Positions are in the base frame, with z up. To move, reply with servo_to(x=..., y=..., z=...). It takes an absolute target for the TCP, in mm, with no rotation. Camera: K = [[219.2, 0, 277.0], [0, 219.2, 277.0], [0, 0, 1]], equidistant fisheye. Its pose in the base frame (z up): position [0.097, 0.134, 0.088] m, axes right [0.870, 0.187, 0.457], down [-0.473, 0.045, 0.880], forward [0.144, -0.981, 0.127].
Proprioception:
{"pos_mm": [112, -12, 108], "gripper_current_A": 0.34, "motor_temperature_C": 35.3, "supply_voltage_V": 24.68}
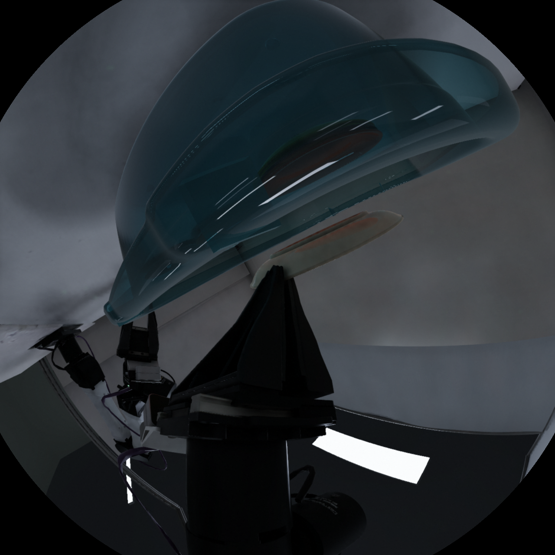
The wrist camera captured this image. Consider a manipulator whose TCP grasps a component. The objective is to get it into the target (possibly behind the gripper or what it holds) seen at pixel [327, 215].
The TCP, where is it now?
[112, -12, 108]
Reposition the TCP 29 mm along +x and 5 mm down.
servo_to(x=141, y=-12, z=103)
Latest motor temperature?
35.3 C
